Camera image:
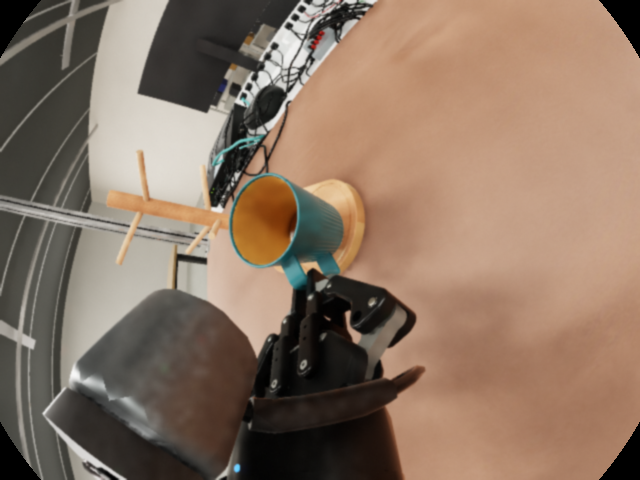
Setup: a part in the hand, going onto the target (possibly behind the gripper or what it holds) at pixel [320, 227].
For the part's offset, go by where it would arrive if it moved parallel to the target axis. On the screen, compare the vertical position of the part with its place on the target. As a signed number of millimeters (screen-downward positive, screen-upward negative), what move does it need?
-5.4 mm

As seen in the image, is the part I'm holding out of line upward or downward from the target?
downward

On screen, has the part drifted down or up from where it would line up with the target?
Down

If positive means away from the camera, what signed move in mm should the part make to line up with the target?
+30.6 mm

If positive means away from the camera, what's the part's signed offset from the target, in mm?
-30.6 mm

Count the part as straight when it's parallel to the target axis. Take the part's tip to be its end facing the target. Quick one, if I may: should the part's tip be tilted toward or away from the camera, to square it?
Toward
